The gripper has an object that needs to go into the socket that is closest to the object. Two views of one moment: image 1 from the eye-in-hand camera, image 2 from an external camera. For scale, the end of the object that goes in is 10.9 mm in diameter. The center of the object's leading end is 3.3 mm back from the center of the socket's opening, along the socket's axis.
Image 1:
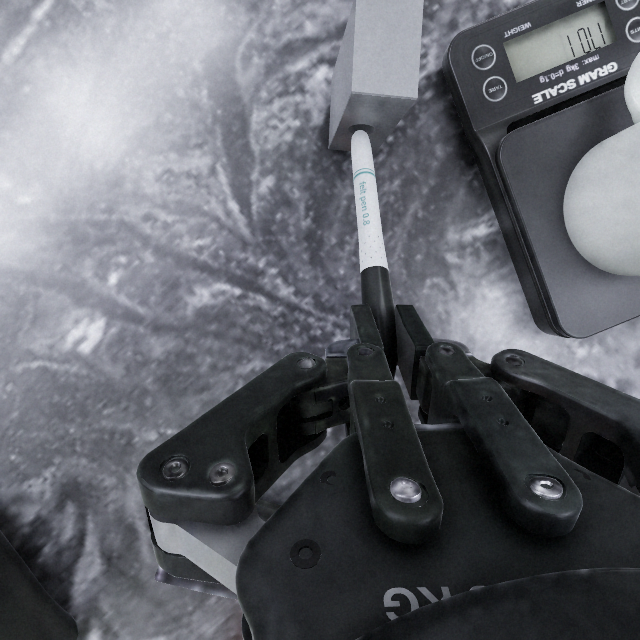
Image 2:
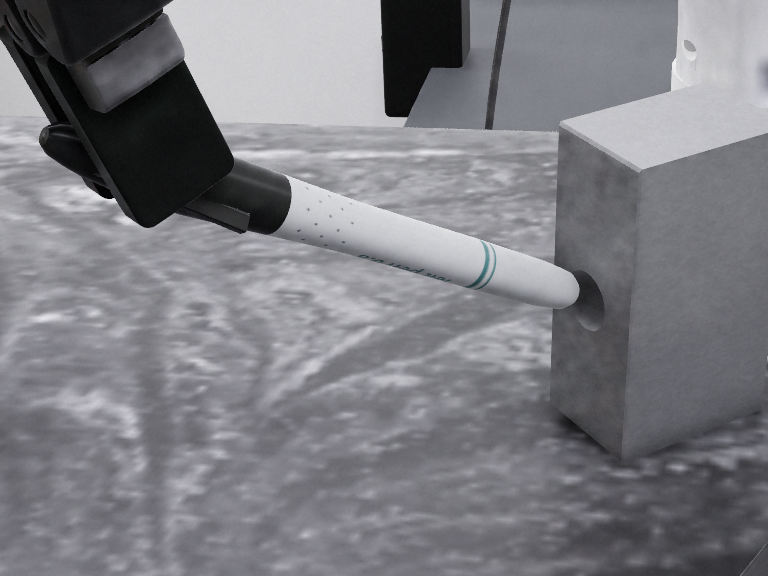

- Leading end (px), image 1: (359, 134)
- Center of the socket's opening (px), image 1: (361, 129)
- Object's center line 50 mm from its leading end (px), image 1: (367, 207)
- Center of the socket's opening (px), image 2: (585, 300)
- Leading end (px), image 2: (571, 292)
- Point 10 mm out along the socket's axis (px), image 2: (550, 312)
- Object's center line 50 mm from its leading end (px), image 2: (410, 244)
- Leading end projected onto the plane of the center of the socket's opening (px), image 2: (582, 289)
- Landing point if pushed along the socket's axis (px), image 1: (359, 127)
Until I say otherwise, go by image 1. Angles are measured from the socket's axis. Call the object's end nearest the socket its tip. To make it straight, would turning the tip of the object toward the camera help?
Yes
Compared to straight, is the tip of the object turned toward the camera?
No
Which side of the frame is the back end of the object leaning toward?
Right
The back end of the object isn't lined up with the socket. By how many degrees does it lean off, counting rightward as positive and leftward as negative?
+6.7°
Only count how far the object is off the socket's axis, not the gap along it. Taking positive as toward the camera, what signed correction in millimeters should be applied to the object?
-3 mm
